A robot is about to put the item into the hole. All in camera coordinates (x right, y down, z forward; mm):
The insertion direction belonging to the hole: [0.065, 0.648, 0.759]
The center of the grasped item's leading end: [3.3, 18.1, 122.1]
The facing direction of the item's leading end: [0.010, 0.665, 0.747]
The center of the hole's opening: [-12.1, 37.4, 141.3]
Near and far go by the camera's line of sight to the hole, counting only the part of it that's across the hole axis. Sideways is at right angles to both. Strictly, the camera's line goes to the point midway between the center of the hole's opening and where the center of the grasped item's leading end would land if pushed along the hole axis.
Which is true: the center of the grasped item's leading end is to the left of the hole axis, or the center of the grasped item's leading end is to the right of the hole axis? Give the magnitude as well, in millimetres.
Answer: 17 mm right

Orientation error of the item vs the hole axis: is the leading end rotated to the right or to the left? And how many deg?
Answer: 3° left

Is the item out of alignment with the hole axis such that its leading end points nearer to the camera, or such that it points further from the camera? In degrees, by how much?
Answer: 1° nearer
